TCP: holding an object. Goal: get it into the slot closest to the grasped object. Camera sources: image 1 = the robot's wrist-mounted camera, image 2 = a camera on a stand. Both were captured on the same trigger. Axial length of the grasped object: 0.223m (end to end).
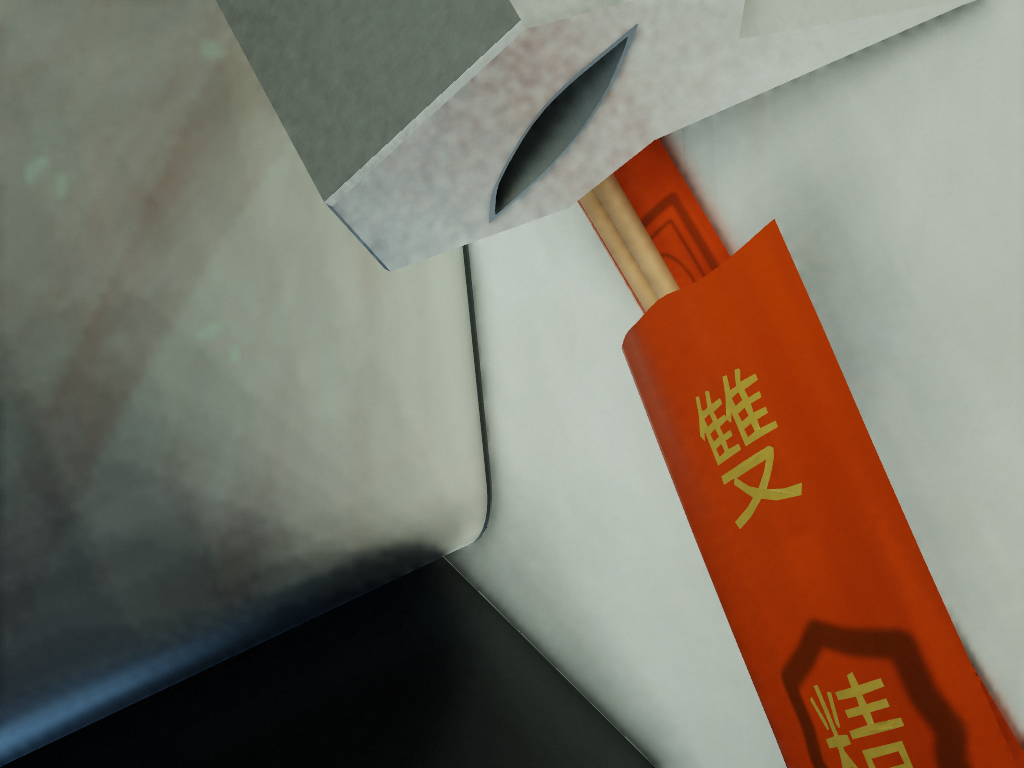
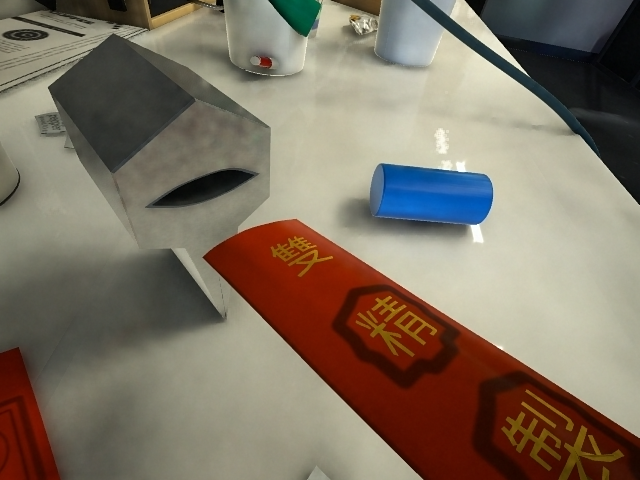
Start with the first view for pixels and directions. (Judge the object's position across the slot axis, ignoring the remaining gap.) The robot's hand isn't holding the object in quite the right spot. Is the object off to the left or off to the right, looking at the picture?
It's off to the right.

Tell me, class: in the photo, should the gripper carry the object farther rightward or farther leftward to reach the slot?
It should carry it farther leftward.

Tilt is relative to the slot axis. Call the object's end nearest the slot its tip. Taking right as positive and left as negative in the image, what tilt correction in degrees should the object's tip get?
-8°

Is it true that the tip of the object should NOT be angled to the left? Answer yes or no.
no

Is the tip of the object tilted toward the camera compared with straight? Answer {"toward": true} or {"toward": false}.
{"toward": false}
